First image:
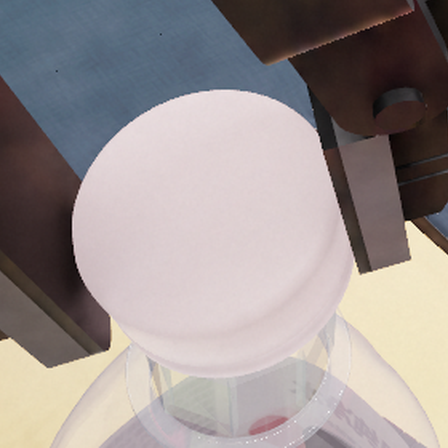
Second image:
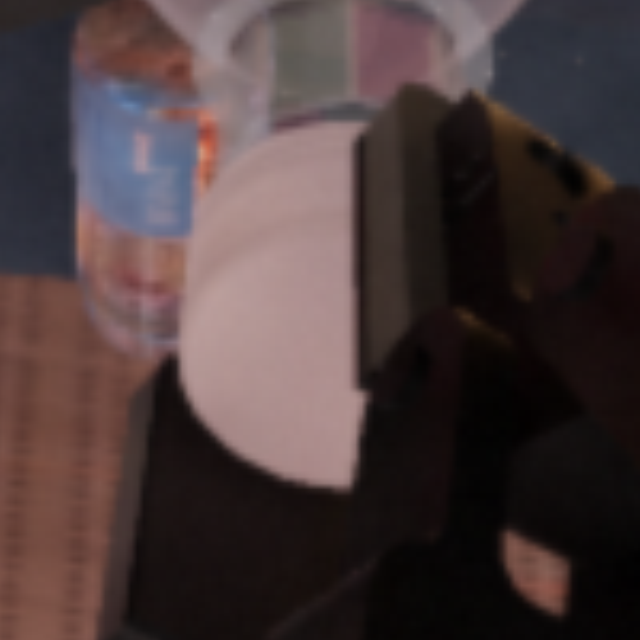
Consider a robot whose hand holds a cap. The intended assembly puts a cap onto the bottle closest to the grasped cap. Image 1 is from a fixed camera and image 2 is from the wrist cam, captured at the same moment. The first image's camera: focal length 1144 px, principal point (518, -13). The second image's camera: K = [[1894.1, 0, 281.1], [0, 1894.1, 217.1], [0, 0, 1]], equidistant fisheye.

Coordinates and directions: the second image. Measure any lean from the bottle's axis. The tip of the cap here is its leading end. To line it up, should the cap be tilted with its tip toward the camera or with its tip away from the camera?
Tilt it 16° with its tip toward the camera.
